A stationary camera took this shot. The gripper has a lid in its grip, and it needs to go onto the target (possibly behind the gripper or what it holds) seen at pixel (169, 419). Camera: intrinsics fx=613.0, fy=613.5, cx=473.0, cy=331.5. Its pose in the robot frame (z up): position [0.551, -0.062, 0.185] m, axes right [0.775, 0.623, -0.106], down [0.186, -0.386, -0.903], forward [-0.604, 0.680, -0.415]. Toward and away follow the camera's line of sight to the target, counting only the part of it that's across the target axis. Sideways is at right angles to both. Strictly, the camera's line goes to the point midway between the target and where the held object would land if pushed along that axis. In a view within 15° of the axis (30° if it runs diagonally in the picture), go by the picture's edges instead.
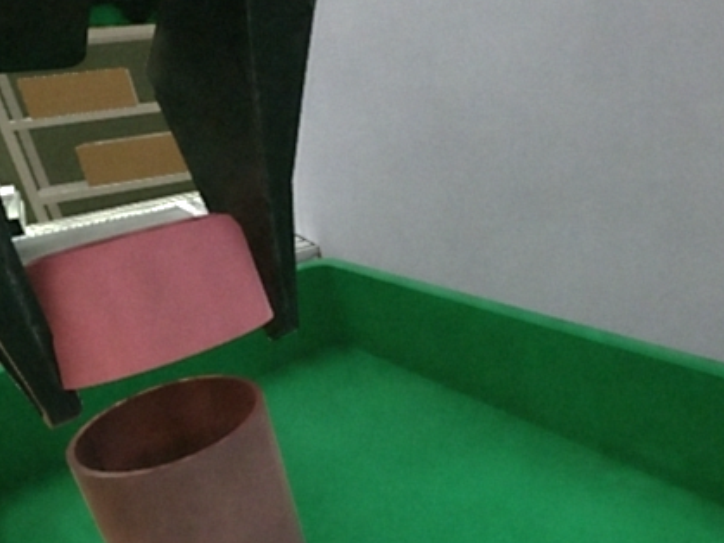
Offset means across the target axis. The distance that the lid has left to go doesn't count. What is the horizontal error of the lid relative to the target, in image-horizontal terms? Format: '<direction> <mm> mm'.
right 5.5 mm
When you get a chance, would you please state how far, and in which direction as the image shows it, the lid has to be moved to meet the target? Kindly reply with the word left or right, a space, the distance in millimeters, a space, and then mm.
left 5.5 mm
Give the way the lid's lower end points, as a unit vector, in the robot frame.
[0.24, -0.04, -0.97]
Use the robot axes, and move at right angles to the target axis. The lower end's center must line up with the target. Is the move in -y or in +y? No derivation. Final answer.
-y
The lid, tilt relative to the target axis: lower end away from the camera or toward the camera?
Toward
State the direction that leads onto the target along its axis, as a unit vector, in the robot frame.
[0.00, 0.00, -1.00]
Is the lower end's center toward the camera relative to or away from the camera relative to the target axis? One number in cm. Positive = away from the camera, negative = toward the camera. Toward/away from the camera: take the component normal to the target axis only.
0.06
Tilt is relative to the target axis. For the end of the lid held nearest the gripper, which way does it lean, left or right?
left
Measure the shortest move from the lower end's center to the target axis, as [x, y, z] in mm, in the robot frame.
[-1.2, -5.4, 0.0]
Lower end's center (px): [172, 347]
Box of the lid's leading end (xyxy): [59, 313, 272, 389]
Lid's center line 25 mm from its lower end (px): [127, 237]
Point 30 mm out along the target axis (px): [124, 296]
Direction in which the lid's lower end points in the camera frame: [0.27, 0.94, 0.23]
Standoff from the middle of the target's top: 1.60 cm
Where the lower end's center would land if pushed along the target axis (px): [194, 409]
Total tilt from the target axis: 14 deg
